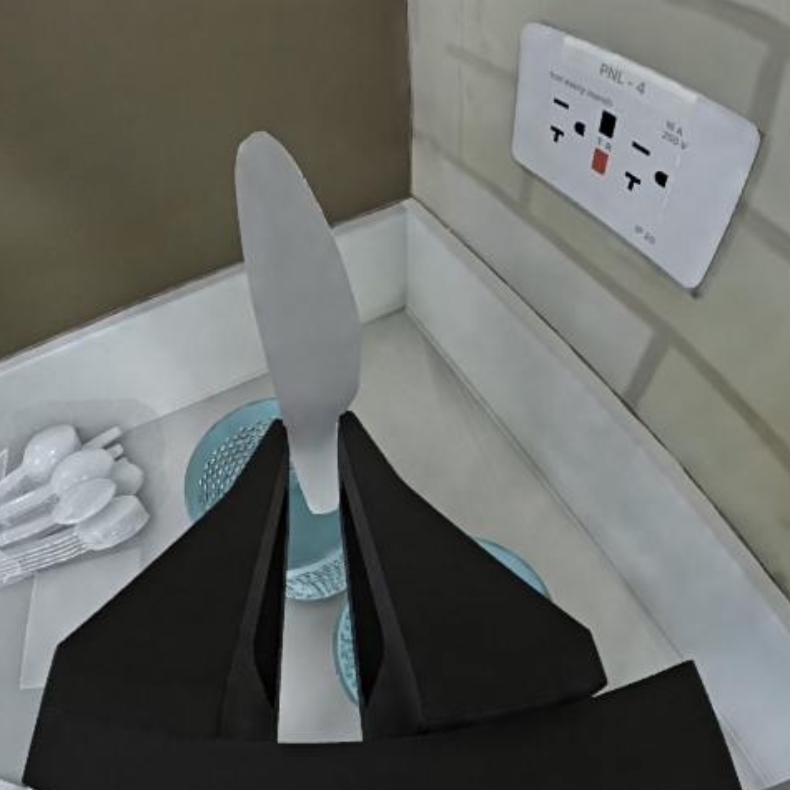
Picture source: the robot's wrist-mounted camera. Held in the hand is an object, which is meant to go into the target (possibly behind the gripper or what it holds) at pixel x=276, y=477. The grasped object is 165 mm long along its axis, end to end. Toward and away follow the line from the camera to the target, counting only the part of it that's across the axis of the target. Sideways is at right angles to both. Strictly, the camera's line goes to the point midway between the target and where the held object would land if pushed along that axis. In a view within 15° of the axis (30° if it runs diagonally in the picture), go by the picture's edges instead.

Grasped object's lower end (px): [324, 510]
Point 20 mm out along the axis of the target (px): [267, 459]
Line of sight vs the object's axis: 12.5 degrees
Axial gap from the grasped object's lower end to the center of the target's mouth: 27.8 mm
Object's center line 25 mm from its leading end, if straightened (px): [316, 487]
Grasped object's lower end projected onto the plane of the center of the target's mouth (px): [331, 530]
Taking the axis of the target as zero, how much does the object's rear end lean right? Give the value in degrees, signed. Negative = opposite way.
1.9
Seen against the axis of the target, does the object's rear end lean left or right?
Right
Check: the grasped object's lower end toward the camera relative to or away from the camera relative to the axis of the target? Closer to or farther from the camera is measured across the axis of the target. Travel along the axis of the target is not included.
Toward
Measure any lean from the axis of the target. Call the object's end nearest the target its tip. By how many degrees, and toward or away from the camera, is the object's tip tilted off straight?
8.2 degrees, away from the camera.
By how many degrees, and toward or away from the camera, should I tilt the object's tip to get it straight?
8.2 degrees, toward the camera.
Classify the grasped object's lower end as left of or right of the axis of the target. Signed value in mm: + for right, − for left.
13.0
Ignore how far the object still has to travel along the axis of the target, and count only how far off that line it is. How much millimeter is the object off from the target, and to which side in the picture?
13.0 mm to the right
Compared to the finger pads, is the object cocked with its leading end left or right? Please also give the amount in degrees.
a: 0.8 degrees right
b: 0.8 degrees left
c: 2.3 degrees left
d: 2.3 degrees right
d
